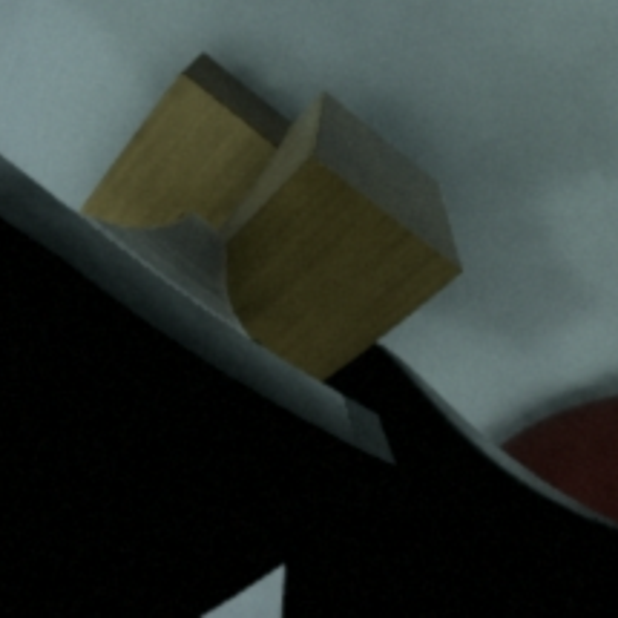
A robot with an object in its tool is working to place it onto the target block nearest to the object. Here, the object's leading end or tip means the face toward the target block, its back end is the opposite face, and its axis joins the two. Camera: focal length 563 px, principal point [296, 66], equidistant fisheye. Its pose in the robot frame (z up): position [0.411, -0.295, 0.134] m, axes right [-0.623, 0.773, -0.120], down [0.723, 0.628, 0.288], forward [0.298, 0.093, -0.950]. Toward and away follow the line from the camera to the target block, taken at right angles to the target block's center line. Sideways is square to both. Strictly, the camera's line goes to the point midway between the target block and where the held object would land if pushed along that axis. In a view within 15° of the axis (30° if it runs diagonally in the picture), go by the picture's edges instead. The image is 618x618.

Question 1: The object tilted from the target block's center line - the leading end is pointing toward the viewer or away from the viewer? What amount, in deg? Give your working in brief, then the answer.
Leading end at [284, 239]
20 mm back along its center line: [270, 303]
If it were straight, that would be at [268, 304]
The difference has a component of 1.9 px toward the viewer
At about 4.37 px/mm, that's 1.9 / 4.37 = 0.4 mm
Its back end leans asin(0.4 / 20) = 1° that way, so its leading end points away from the viewer
So: 1° away
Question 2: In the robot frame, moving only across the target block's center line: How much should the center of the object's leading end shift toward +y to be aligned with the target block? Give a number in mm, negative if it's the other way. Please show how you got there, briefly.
Move to the right ≈ -25.3 mm, along [-0.27, 0.96, 0.00]
Move away from the viewer ≈ 7.6 mm, along [0.96, 0.27, 0.00]
y: -25.3 × 0.96 + 7.6 × 0.27 = -22.2 mm
So: -22.2
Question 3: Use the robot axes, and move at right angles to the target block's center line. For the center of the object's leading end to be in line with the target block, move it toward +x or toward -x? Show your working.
Move to the right ≈ -25.3 mm, along [-0.27, 0.96, 0.00]
Move away from the viewer ≈ 7.6 mm, along [0.96, 0.27, 0.00]
x: -25.3 × -0.27 + 7.6 × 0.96 = 14.1 mm
So: +x
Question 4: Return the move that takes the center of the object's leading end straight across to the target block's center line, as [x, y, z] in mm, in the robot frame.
[14.3, -22.2, 0.0]
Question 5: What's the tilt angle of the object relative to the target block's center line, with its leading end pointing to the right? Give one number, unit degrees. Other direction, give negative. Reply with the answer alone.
-1
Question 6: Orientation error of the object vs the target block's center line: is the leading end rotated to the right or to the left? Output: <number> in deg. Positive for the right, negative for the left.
-1
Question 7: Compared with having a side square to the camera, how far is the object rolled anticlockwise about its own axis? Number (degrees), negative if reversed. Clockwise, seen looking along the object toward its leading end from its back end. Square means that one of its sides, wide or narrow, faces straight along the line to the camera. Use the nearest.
-28
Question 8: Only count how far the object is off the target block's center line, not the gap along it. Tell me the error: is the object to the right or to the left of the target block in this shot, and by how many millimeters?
To the right, 25.3 millimeters
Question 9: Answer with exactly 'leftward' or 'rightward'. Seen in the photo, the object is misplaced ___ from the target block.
rightward
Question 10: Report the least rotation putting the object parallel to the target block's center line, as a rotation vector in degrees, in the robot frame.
[0, 1, 0]
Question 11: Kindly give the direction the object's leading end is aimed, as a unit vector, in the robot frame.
[0.02, 0.00, -1.00]
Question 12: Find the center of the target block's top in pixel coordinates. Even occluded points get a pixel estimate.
[158, 214]
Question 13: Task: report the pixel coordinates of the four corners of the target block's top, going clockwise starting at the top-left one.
[180, 68], [300, 164], [146, 321], [50, 248]
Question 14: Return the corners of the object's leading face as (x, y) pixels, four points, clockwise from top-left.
[323, 88], [441, 184], [255, 349], [151, 278]
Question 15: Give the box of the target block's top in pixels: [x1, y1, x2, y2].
[50, 68, 300, 321]
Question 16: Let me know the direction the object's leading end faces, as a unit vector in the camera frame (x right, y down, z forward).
[0.10, -0.27, 0.96]
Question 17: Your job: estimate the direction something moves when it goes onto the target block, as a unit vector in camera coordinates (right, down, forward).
[0.12, -0.29, 0.95]
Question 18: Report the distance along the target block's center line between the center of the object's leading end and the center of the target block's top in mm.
0.9 mm
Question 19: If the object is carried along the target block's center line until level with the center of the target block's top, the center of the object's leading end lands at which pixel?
[285, 237]
